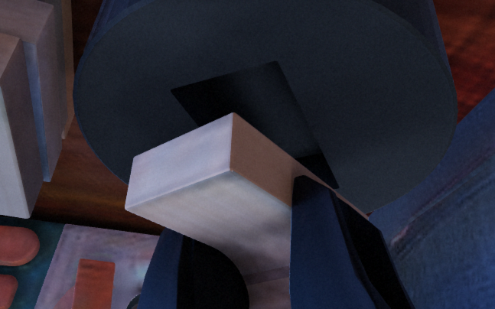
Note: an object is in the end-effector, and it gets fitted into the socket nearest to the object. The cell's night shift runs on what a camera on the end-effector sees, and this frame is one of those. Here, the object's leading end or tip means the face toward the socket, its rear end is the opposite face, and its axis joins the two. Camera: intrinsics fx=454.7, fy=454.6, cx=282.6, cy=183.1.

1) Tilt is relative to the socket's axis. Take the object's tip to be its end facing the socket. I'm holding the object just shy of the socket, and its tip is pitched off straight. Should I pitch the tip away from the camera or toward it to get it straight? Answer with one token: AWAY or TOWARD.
AWAY
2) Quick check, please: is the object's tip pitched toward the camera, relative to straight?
Yes
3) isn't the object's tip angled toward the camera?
yes
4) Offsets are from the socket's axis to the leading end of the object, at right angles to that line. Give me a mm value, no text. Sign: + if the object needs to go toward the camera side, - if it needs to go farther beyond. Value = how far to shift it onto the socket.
-12.0
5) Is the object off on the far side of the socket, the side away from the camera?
No
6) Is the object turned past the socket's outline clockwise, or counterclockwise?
counterclockwise
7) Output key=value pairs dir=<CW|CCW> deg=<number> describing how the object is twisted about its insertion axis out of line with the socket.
dir=CCW deg=14.0
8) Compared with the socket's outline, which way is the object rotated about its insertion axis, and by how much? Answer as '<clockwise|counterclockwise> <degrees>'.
counterclockwise 14.0
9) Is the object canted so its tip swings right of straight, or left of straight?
Left
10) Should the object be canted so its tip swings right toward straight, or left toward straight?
Right
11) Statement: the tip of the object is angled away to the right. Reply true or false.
false
